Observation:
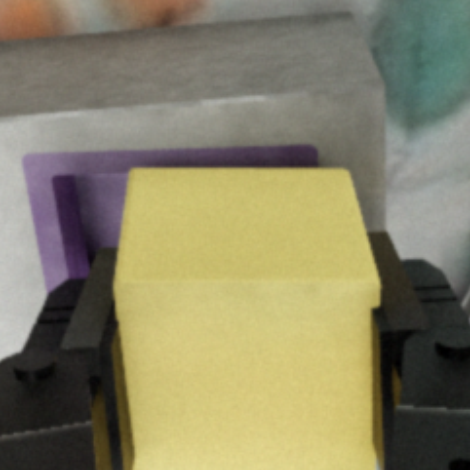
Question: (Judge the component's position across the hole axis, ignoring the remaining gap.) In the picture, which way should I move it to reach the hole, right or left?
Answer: left
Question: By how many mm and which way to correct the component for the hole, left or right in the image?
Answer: 11 mm left
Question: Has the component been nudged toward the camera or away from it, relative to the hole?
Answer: Toward it
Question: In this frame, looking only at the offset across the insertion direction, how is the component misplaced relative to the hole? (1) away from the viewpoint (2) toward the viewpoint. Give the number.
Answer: 2
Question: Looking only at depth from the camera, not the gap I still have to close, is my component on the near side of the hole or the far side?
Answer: It's on the near side.
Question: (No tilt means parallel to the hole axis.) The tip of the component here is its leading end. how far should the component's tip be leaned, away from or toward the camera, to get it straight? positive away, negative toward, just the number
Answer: -4.3°
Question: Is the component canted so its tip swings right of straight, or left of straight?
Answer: Right
